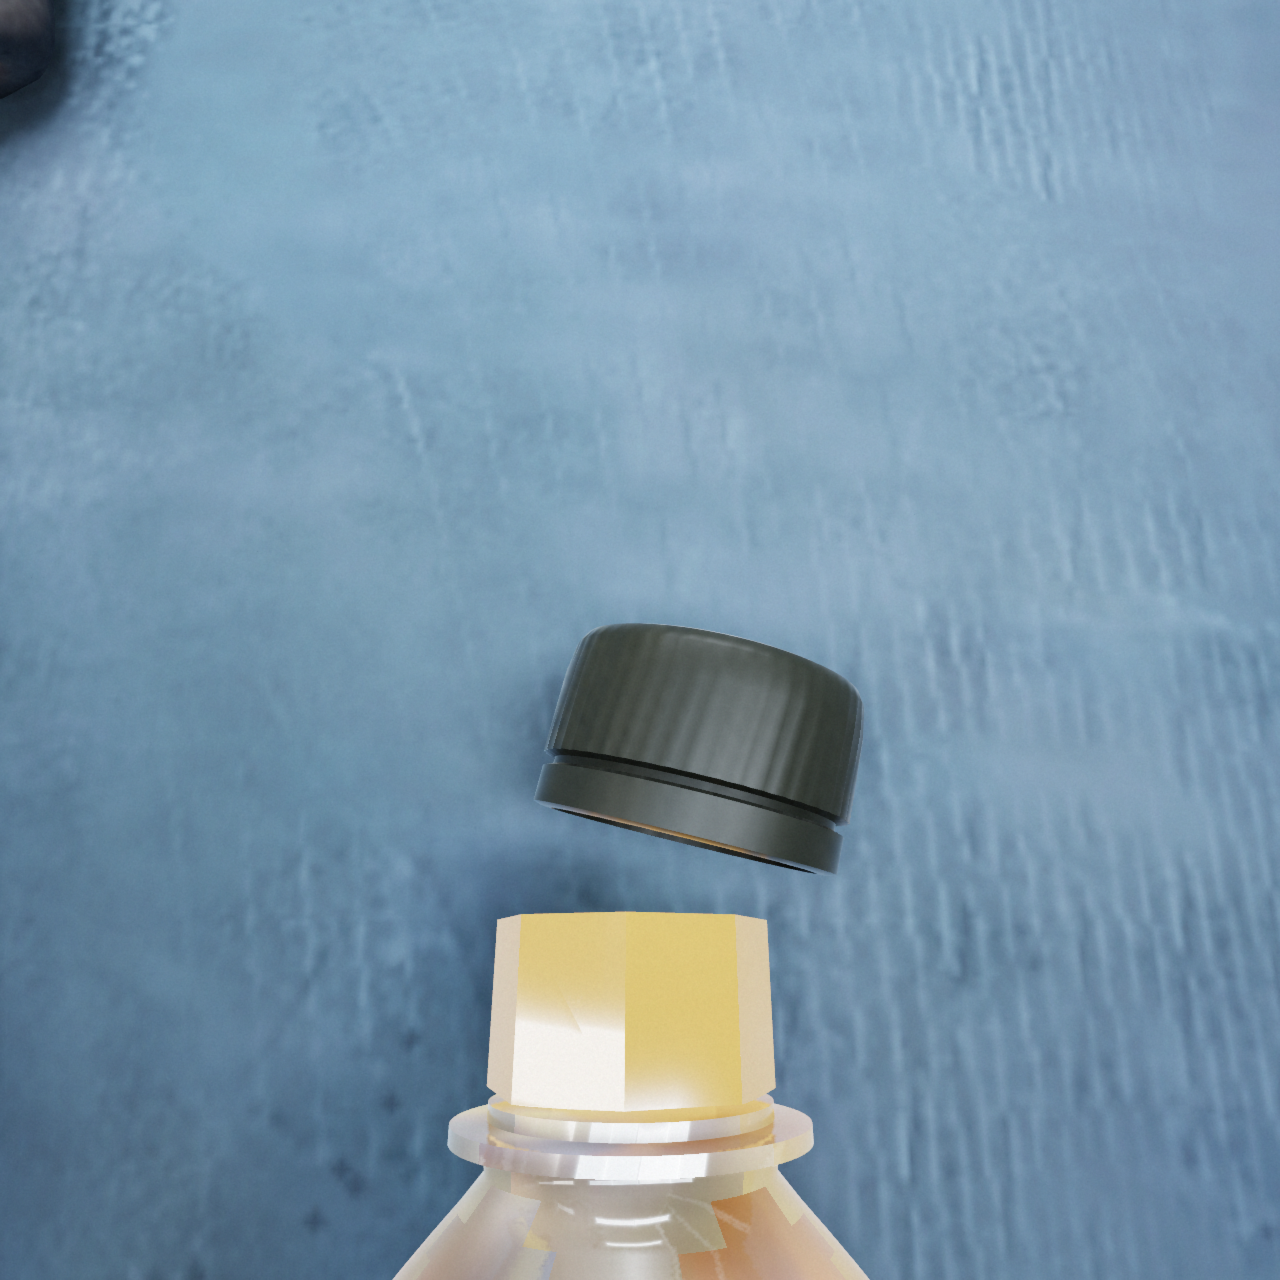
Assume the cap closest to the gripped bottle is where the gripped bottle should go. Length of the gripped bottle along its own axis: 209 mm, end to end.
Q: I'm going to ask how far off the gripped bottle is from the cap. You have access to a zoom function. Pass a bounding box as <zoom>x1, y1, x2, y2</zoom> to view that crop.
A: <zoom>320, 540, 1060, 1280</zoom>
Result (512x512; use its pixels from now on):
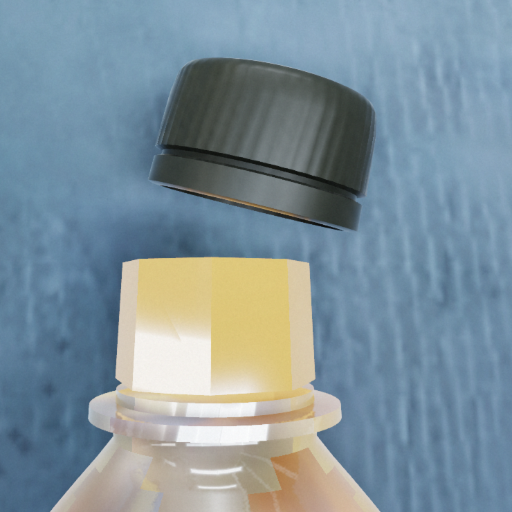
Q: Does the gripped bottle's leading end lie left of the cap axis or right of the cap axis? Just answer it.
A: Left
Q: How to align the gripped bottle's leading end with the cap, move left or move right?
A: Right
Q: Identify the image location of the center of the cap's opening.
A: x=250, y=207
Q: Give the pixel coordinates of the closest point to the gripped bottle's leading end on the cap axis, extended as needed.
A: x=237, y=266
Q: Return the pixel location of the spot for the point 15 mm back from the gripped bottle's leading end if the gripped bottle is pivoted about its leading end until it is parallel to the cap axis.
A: x=186, y=386
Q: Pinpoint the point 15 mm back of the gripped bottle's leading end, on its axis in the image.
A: x=215, y=393
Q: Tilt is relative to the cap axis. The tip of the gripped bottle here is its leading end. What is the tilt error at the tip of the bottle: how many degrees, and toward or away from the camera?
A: 7° away from the camera
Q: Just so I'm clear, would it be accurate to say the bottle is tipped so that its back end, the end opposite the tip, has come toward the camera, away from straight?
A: Yes
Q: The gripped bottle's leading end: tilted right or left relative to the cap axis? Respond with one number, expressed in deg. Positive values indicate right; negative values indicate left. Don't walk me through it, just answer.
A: -14
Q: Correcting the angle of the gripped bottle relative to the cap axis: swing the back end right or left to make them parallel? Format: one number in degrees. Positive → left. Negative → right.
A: +14
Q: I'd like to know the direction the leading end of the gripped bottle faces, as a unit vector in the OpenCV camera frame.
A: [0.00, -0.93, 0.37]
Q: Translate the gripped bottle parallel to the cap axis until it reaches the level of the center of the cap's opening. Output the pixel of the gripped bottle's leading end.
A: x=229, y=202
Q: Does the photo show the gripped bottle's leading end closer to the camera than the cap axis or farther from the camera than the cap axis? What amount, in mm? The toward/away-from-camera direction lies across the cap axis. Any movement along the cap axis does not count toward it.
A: Hard to tell from this view: somewhere between 11.0 mm closer and 9.0 mm farther. I'd look again from closer, or from another side.
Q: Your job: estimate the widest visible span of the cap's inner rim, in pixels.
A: 189
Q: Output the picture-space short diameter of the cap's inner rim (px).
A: 5
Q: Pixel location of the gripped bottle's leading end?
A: x=215, y=262
